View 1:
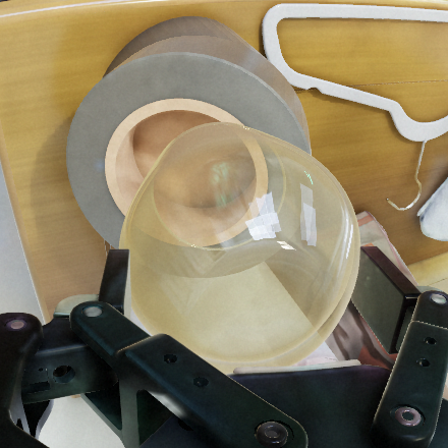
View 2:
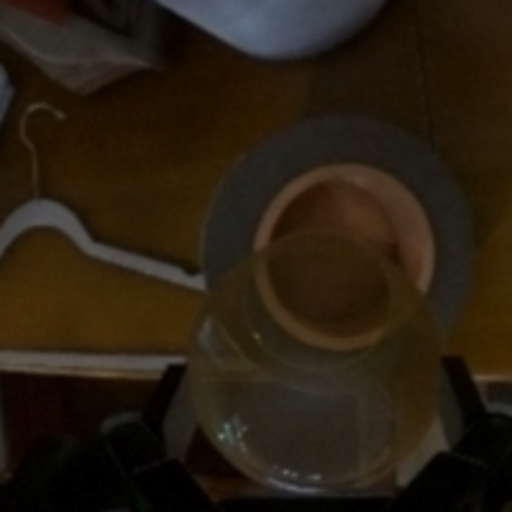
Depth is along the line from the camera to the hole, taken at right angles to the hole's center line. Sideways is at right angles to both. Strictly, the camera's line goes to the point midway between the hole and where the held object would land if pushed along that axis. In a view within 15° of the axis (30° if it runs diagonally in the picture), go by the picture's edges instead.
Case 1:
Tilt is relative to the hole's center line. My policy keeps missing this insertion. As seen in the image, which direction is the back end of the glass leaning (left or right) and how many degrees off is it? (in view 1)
Right, 11 degrees
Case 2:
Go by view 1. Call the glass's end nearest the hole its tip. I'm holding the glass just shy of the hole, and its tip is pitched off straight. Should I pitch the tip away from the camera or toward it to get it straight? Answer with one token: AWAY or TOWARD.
TOWARD
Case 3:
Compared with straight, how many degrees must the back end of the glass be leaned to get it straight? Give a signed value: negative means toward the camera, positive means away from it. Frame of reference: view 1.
+12°
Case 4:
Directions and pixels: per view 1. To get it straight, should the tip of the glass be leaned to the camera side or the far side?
Lean it 12° to the camera side.
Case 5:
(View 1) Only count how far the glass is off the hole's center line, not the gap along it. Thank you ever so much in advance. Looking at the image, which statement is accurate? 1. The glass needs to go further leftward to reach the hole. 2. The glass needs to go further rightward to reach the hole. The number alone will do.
1
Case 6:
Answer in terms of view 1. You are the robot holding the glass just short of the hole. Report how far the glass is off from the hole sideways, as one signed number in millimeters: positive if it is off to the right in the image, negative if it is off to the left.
+20 mm
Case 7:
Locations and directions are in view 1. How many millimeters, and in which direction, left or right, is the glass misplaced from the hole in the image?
20 mm, right
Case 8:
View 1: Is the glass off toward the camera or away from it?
toward
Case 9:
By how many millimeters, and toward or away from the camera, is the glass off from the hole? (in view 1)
20 mm toward the camera.
